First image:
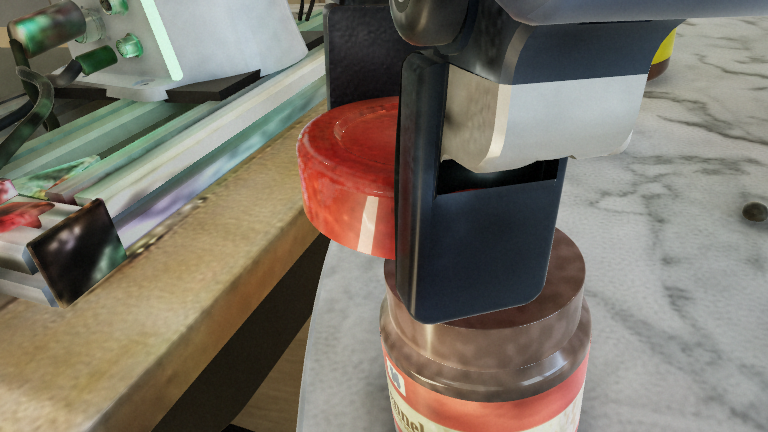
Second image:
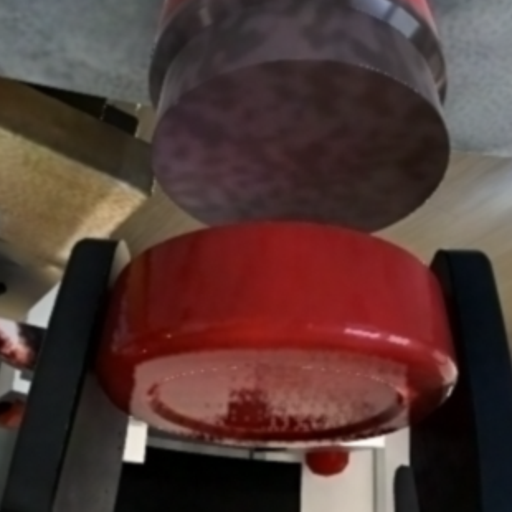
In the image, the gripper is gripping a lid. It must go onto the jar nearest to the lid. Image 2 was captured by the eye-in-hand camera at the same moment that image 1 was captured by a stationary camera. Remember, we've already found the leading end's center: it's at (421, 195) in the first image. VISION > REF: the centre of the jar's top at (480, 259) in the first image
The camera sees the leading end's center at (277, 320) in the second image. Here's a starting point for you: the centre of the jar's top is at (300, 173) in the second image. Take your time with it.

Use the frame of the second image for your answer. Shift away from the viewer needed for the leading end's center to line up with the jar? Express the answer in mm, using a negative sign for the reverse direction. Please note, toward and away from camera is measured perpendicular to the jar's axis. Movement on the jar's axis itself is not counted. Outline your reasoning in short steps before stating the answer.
The second image: leading end at (277, 320), jar at (300, 173)
The first image: leading end at (421, 195), jar at (480, 259)
Let g be the gap along the axis, d the offset away from the second image's camera, and s the offset to the right in the second image
s ≈ -3.0 mm
In the second image it looks 19.4 mm out along the axis: 0.81 g + 0.59 d + 0.02 s = 19.4
In the first image it looks -10.7 mm across the axis (right is positive): -0.89 d + 0.46 s = -10.7
Solving: g = 16.4 mm, d = 10.5 mm
=> -10.5

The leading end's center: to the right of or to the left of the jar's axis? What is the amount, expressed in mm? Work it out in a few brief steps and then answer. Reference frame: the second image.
Leading end at (277, 320), jar at (300, 173)
Gap along the axis ≈ 16.4 mm
Pushed straight on, it lands at (279, 215)
Its miss has a component of 21.8 px to the left
Scale that way ≈ 7.14 px/mm
Offset = 21.8 / 7.14 = 3.1 mm
=> Left, 3.1 mm

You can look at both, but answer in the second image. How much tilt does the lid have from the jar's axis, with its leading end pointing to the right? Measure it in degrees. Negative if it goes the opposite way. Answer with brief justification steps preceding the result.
Leading end at (277, 320)
10 mm back along its center line: (275, 390)
If it were straight, that would be at (275, 393)
The difference has a component of 0.5 px to the right
At about 8.01 px/mm, that's 0.5 / 8.01 = 0.1 mm
Its back end leans asin(0.1 / 10) = 1° that way, so its leading end points to the left
=> -1

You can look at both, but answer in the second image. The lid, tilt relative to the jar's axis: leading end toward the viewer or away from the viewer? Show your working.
If it were straight, the lid would be seen about 70° from end-on
It's seen about 63° from end-on
Its back end leans 70 - 63 = 7° toward the viewer, so its leading end points away from the viewer
=> Away
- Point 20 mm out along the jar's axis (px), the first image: (479, 171)
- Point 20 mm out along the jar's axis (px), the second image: (302, 318)
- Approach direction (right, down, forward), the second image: [0.05, -0.82, 0.58]
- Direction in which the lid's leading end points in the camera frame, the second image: [0.05, -0.74, 0.67]
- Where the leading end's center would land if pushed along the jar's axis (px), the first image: (427, 265)

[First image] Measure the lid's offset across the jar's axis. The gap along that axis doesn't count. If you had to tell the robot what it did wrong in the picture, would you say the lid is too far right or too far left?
I'd say it's too far left.

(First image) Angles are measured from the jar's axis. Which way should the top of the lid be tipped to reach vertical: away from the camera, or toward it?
toward
